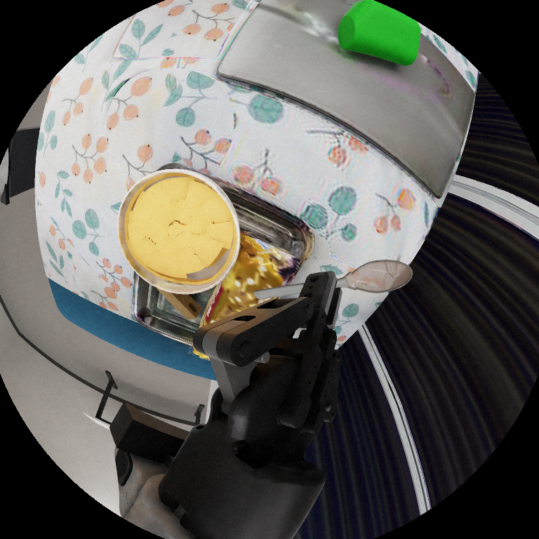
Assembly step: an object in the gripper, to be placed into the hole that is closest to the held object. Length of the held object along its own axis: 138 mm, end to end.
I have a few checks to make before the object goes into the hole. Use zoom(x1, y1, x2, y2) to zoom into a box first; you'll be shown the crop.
zoom(180, 220, 330, 370)
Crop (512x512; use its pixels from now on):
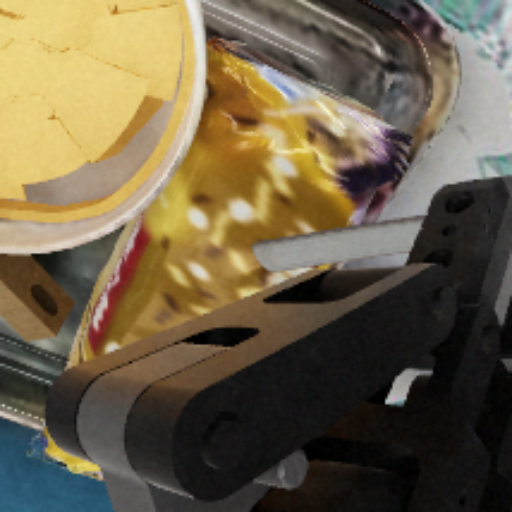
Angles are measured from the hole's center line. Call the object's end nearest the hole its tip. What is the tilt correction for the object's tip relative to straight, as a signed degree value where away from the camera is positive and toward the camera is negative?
-7°
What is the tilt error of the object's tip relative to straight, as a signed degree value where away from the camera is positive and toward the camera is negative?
+7°
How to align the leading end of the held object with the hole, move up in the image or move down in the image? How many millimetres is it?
Up, 2.3 mm
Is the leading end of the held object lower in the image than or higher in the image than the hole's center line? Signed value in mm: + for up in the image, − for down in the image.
-2.3
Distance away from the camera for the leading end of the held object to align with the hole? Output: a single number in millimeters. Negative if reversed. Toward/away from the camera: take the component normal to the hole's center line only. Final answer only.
-0.5
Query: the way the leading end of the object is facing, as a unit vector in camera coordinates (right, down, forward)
[-0.80, 0.17, 0.57]
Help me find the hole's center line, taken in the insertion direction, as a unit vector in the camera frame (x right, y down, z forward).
[-0.85, 0.26, 0.46]
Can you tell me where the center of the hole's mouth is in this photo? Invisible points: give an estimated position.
(44, 299)
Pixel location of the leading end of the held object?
(259, 258)
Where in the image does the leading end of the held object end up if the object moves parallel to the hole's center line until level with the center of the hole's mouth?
(46, 305)
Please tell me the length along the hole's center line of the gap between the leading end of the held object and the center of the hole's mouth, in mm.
97.4 mm
